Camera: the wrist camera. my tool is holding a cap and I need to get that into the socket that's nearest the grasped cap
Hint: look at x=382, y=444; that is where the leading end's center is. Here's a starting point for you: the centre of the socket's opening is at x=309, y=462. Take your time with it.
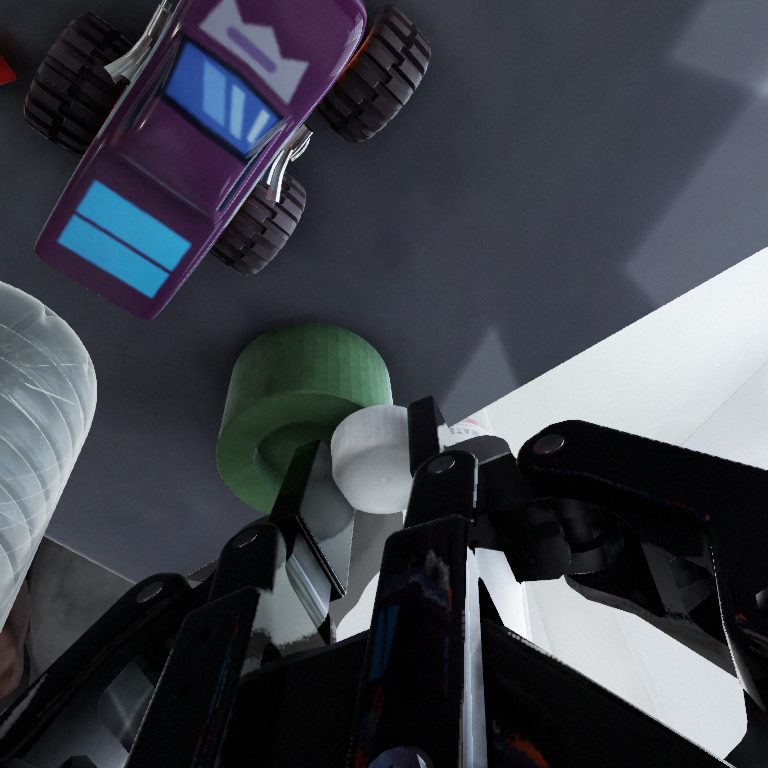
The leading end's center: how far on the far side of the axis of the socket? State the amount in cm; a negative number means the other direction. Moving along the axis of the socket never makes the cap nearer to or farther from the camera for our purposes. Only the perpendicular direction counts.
-0.75
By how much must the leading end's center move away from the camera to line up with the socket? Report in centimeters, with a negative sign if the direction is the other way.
0.75
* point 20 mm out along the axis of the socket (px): x=306, y=521
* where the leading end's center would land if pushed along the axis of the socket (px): x=382, y=439
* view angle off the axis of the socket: 45°
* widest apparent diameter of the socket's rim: 110 px
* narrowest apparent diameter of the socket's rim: 78 px
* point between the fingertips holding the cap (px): x=379, y=452
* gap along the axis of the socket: 0.20 cm
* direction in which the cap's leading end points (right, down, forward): [-0.08, -0.61, 0.79]
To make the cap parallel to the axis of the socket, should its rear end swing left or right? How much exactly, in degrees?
0°
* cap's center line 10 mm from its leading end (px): x=385, y=472
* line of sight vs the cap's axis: 44°
